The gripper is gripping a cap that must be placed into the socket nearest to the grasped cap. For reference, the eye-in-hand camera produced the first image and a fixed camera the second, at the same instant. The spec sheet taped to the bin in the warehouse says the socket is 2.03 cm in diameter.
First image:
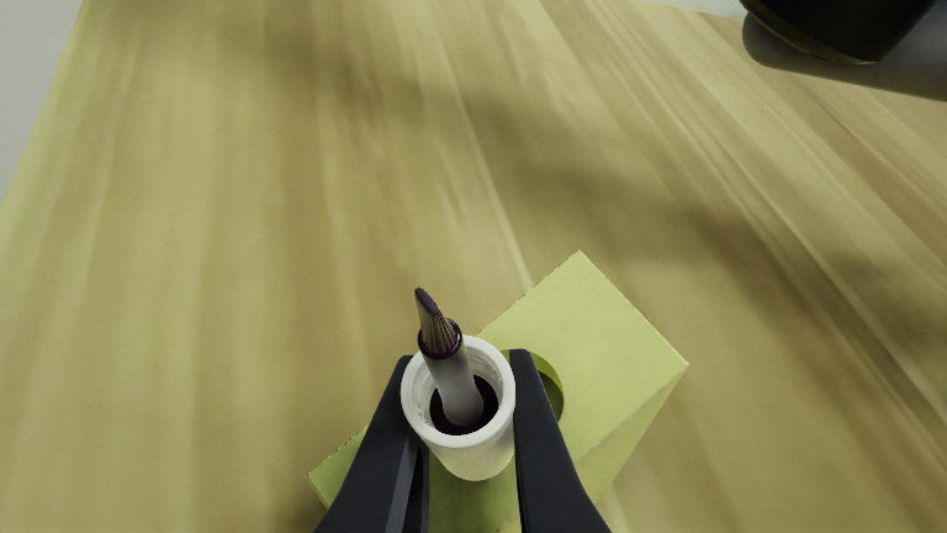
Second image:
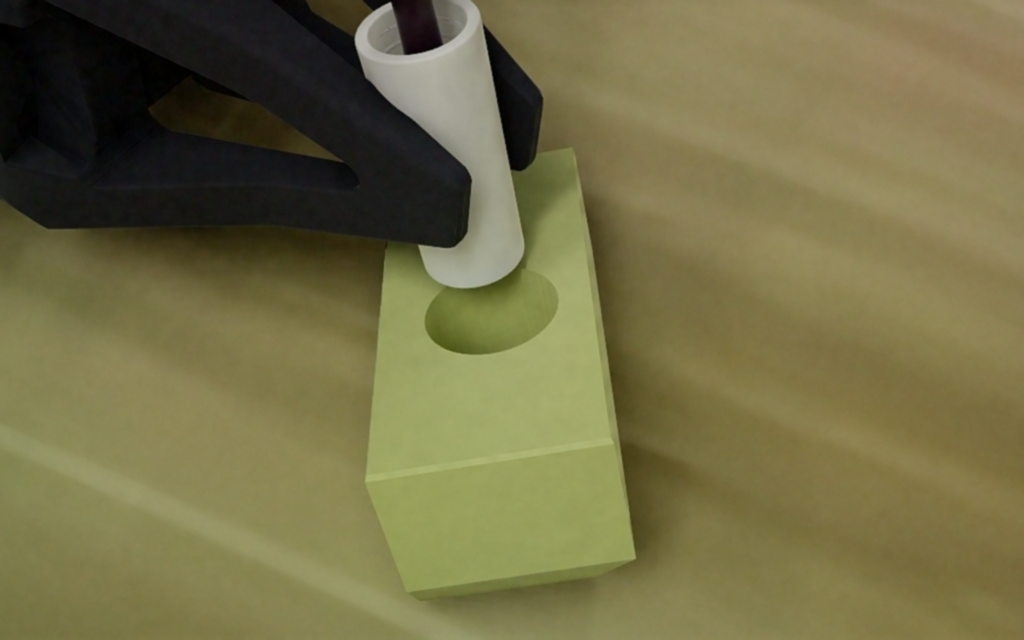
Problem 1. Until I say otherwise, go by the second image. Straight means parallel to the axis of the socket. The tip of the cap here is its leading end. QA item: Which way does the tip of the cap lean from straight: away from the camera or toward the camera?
The tip leans 6° away from the camera.
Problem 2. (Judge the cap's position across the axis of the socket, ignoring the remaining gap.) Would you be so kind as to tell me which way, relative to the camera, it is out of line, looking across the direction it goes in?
Away from the camera
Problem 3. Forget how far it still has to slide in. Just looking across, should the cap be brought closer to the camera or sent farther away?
closer
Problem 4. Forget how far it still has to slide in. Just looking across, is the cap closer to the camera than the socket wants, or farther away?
farther away
